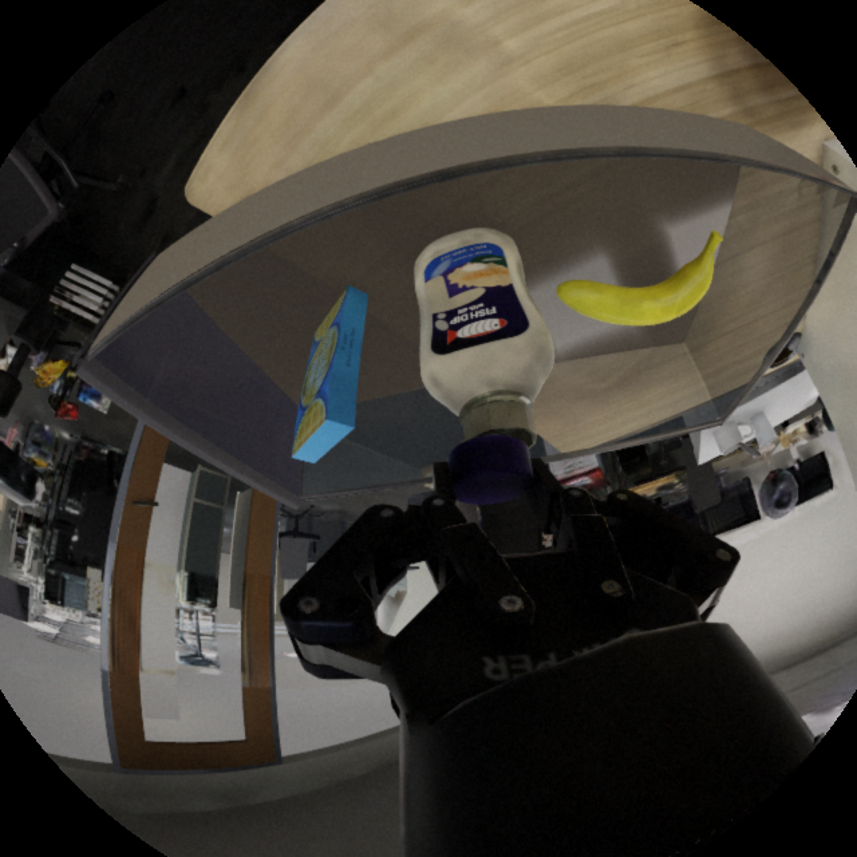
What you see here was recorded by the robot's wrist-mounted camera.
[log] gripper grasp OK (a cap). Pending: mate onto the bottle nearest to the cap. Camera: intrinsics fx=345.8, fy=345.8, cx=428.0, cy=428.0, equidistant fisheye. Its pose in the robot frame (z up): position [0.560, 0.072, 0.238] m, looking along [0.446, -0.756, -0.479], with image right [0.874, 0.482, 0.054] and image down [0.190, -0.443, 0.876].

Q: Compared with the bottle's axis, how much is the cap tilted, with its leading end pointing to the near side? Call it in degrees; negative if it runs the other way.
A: -4
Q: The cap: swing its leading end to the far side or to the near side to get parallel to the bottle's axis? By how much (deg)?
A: near side, 4°
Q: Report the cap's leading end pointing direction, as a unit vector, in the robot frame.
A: [0.05, -0.05, -1.00]
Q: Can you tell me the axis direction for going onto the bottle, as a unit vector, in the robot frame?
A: [0.00, 0.00, -1.00]
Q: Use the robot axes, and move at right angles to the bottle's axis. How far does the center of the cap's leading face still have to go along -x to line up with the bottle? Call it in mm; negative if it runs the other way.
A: -5.5
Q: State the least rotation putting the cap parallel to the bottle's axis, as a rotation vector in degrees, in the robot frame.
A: [3, 3, 0]
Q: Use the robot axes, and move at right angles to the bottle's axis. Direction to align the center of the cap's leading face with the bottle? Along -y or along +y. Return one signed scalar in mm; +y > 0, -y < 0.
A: 5.3
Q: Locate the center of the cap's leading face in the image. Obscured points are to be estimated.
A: (487, 456)
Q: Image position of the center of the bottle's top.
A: (501, 445)
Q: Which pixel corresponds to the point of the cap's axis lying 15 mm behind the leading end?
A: (491, 484)
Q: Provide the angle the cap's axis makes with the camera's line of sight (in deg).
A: 63°
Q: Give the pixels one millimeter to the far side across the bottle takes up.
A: 0.8
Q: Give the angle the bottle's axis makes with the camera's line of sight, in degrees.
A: 66°
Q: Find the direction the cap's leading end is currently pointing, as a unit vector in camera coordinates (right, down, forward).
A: [-0.04, -0.85, 0.53]
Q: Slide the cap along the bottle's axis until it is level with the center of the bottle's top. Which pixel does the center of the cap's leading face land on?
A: (486, 447)
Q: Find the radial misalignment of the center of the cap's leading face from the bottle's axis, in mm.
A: 7.6 mm
